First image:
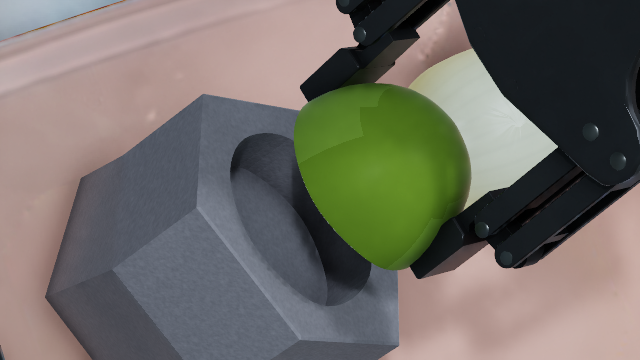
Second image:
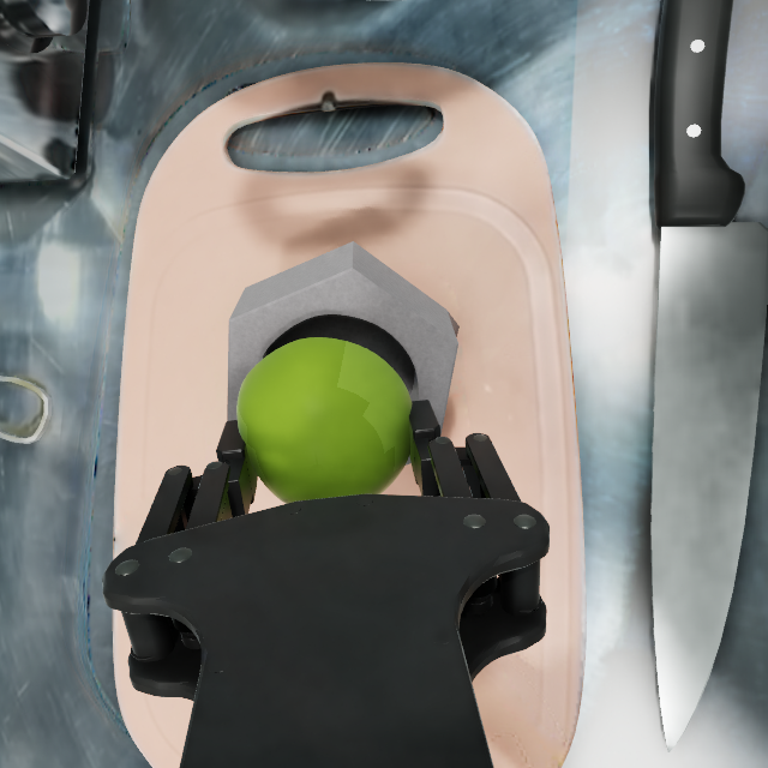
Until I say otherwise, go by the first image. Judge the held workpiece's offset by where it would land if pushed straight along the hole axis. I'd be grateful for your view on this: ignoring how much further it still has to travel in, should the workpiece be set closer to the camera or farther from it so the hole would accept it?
farther
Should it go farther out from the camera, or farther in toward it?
Farther out from the camera, 3.4 mm.
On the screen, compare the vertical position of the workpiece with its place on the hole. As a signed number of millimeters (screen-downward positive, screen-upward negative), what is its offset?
+2.0 mm
